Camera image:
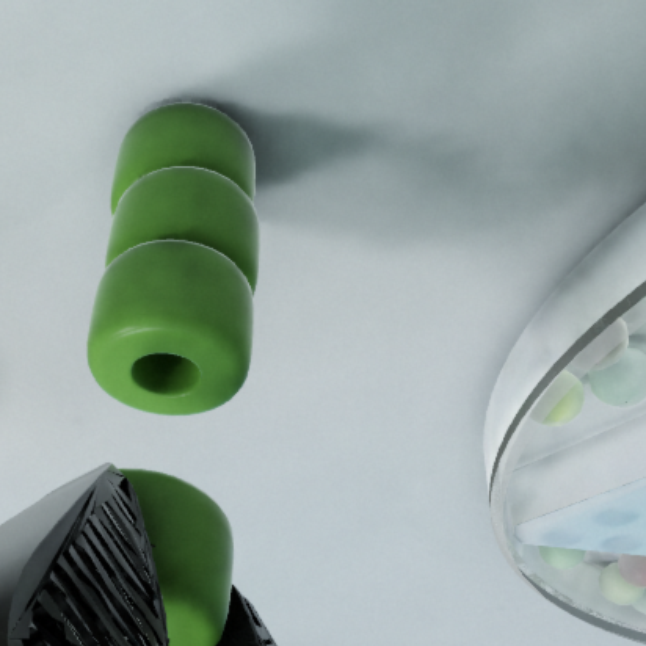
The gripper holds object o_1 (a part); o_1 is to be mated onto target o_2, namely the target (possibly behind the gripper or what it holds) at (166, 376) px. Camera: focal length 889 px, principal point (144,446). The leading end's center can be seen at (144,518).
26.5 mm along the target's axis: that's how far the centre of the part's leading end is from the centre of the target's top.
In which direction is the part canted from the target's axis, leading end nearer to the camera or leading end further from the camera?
further

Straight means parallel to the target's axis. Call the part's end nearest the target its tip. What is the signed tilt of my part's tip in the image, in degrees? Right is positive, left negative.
3°

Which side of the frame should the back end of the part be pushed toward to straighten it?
Right

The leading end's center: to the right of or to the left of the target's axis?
left

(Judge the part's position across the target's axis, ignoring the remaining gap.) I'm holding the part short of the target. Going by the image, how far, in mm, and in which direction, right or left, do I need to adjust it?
0.7 mm, right

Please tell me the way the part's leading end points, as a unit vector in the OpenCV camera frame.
[0.15, -0.76, 0.63]

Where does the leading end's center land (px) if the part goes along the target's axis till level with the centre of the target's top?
(161,376)

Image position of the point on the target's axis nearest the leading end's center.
(149,517)
